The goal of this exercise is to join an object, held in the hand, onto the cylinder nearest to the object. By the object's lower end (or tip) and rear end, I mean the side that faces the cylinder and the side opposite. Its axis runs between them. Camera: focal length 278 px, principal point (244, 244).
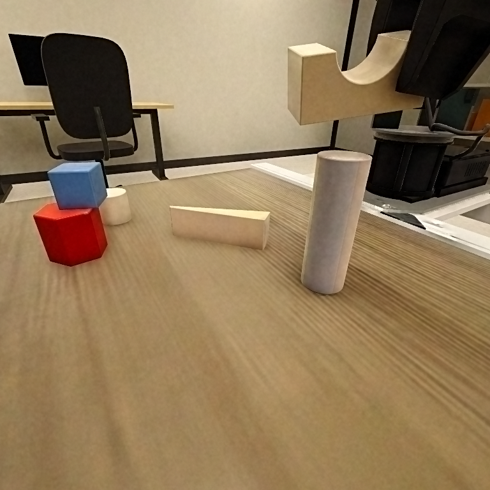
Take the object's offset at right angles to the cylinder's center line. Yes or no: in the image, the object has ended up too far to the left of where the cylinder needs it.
Yes

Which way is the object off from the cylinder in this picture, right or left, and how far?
Left, 1.2 mm

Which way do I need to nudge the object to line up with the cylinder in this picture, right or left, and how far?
Right, 1.2 mm

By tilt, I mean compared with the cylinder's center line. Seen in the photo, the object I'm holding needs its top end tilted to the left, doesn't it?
No

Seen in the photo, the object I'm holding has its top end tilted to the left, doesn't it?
Yes

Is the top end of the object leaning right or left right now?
Left

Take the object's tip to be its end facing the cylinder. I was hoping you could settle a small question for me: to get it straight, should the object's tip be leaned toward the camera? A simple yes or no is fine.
Yes

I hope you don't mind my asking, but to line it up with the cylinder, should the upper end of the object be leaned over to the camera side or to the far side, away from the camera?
Far side

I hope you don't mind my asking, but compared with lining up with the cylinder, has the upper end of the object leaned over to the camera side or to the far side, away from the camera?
Camera side
